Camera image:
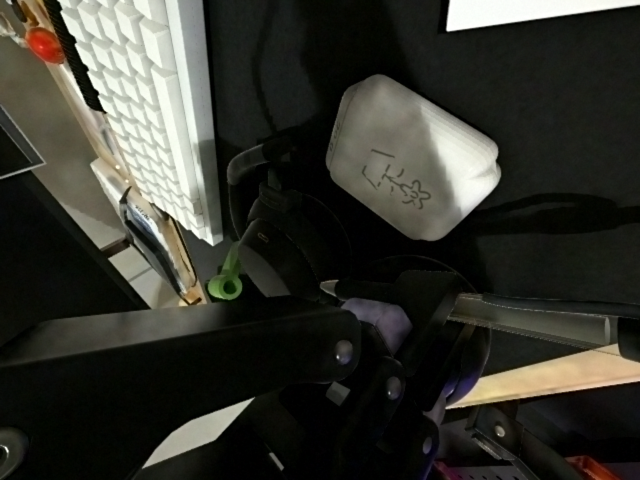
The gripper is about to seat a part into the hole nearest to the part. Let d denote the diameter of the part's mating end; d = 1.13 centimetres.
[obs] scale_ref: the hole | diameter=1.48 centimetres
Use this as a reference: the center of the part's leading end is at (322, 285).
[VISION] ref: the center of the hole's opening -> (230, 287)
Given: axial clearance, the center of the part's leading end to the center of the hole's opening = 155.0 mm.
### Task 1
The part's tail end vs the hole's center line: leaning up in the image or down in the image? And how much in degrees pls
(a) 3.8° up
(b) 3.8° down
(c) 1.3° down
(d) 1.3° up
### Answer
b

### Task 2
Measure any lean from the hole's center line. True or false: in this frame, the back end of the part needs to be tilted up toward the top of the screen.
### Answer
True

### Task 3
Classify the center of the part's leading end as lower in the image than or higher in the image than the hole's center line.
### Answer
higher
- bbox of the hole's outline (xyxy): [223, 279, 237, 294]
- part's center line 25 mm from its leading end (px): (352, 290)
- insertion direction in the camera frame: [-0.60, 0.10, 0.80]
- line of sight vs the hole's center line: 18.5°
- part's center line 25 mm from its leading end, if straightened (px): (353, 287)
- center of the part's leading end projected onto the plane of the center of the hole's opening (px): (231, 280)
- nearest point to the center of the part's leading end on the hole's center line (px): (321, 297)
